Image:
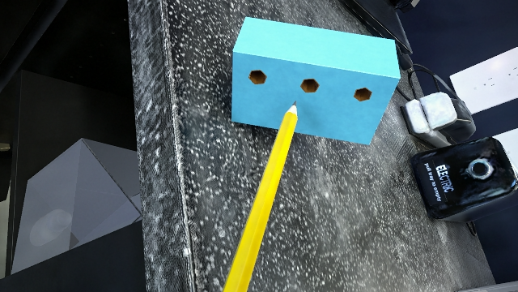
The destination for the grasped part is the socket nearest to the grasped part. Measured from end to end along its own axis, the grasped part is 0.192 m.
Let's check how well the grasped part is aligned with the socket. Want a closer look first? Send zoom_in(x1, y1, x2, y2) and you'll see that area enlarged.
zoom_in(250, 50, 350, 150)
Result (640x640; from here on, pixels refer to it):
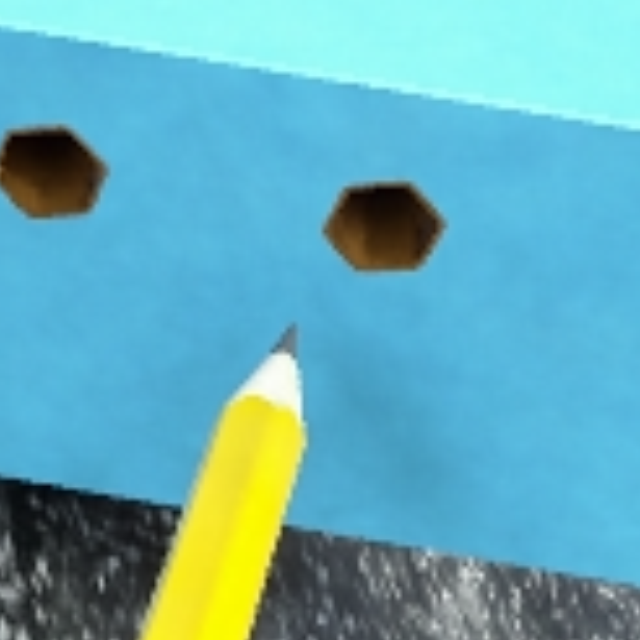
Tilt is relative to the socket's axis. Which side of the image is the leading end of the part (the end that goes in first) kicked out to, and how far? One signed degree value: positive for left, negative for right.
-5.1°
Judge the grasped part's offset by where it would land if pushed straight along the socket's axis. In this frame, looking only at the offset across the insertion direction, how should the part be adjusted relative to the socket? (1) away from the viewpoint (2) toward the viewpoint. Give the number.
2
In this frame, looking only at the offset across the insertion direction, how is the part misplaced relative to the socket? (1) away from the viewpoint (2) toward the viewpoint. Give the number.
1
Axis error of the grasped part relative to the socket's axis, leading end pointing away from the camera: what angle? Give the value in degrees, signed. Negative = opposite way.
7.4
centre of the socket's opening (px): (383, 228)
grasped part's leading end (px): (293, 327)
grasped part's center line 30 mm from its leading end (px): (219, 556)
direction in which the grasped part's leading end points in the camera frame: [0.25, -0.63, 0.74]
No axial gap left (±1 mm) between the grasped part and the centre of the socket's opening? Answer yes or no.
no
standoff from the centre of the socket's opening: 7 mm
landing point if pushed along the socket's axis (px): (301, 275)
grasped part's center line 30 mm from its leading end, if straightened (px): (252, 602)
